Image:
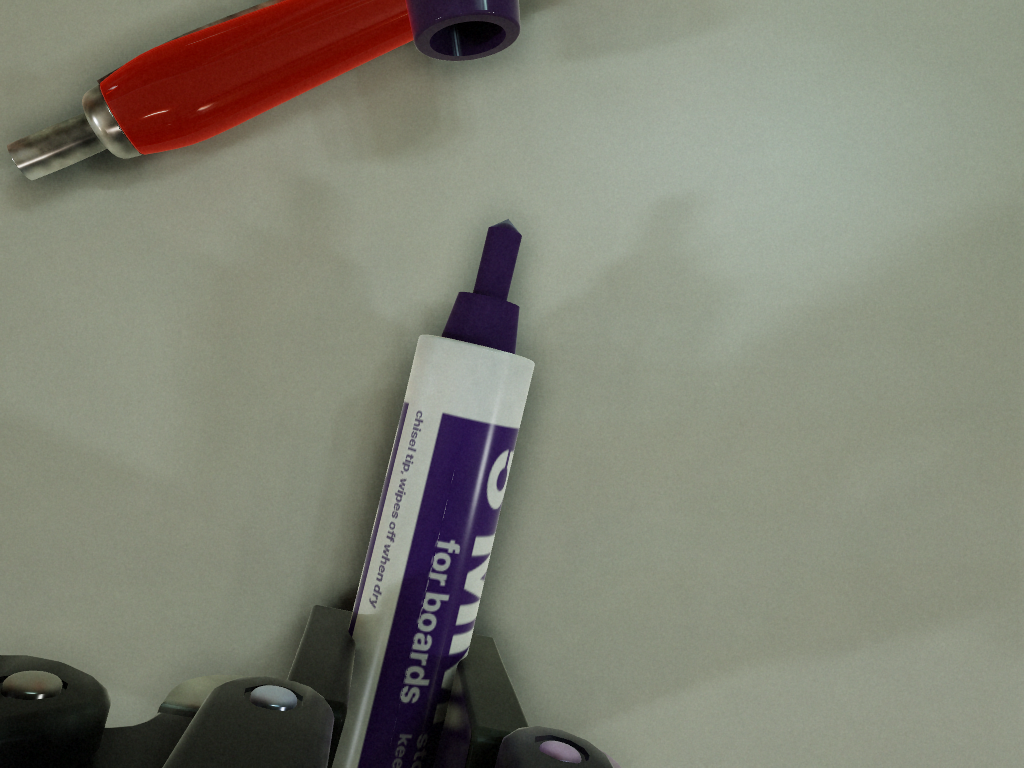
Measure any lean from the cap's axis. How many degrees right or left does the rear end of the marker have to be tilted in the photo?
21° right.
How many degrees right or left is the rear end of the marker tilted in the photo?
21° left.
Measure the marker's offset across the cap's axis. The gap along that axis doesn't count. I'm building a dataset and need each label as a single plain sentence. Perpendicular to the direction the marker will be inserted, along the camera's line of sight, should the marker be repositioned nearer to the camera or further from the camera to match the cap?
It should be repositioned further from the camera.
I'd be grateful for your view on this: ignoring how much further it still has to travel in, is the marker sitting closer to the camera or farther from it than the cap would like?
closer
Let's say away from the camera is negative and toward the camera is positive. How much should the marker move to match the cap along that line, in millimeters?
-3 mm
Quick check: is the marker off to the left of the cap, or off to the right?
It's off to the right.
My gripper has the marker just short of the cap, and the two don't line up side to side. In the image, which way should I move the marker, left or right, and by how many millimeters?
Left, 2 mm
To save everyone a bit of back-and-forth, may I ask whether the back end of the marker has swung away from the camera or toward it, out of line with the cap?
Toward
